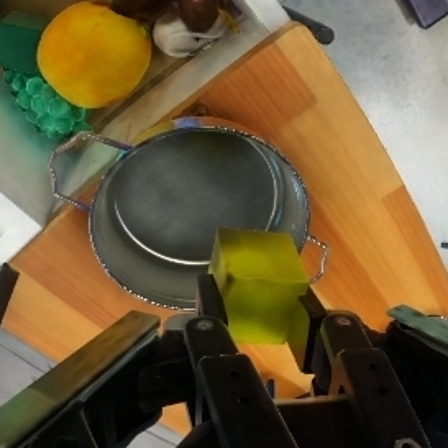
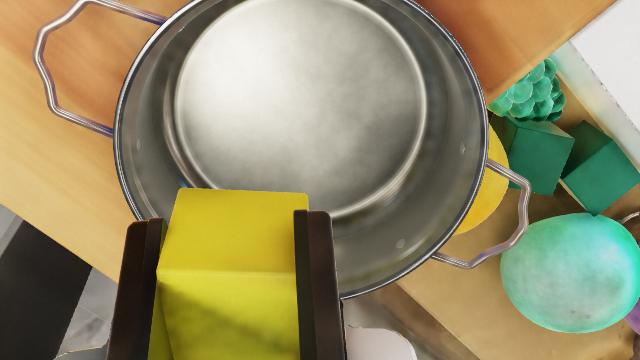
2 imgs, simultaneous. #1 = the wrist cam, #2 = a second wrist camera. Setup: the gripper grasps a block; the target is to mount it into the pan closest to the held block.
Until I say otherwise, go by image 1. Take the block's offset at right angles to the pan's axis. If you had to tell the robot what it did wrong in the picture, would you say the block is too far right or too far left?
I'd say it's too far right.

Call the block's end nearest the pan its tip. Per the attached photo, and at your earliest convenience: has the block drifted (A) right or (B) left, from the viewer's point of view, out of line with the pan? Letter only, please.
A

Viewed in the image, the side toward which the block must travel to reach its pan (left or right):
Left

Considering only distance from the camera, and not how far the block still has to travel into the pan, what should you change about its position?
Move it farther from the camera

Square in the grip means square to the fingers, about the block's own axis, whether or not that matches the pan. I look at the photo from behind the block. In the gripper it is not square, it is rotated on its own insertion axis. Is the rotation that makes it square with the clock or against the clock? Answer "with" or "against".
against

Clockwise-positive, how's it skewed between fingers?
+7°
